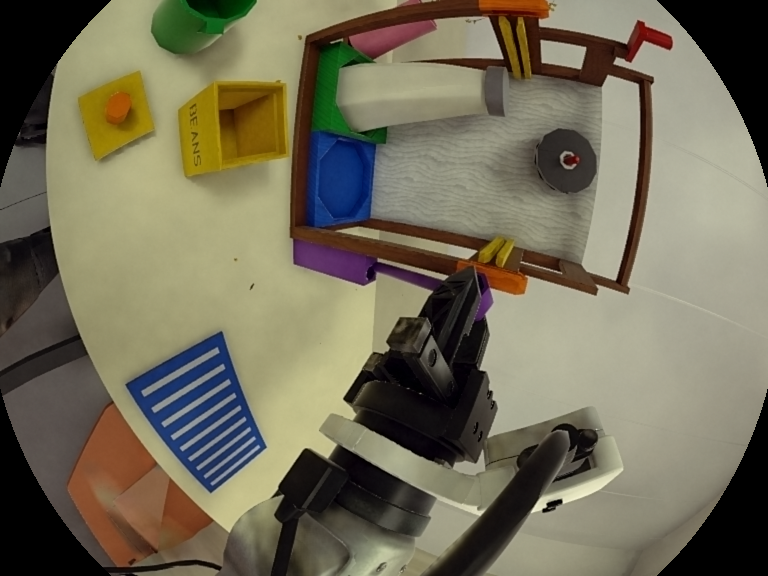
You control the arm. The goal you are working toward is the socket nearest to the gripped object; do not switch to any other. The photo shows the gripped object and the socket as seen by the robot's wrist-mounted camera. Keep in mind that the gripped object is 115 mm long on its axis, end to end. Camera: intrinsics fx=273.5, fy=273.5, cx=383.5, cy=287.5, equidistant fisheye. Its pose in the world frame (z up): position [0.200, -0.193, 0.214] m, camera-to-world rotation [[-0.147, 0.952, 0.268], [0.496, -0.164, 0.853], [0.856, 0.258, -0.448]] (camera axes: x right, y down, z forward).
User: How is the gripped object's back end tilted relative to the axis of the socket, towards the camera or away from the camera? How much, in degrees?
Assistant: 27 degrees towards
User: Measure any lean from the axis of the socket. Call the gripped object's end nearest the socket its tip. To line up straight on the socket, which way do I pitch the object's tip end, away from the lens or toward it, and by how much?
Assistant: Toward the lens, 27°
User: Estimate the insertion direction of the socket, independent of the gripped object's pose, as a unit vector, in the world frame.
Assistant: [0.00, 0.00, -1.00]
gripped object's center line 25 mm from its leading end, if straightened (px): [400, 272]
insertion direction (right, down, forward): [-0.86, -0.26, 0.45]
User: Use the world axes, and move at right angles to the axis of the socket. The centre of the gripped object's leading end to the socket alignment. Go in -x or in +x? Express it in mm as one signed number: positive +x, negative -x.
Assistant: 7.0
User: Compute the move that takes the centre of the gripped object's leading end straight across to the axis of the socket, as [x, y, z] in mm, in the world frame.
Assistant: [7.0, -0.1, 0.0]
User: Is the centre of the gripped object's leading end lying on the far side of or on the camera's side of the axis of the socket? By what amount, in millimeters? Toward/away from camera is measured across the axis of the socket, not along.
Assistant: 1.6 mm to the camera's side
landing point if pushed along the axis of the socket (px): [372, 265]
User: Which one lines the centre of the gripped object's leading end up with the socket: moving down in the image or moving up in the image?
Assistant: down
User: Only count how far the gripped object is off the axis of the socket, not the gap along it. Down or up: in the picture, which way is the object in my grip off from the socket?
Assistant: up
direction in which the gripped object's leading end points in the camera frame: [-0.56, -0.23, 0.80]
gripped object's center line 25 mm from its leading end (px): [392, 271]
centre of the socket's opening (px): [371, 272]
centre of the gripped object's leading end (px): [375, 266]
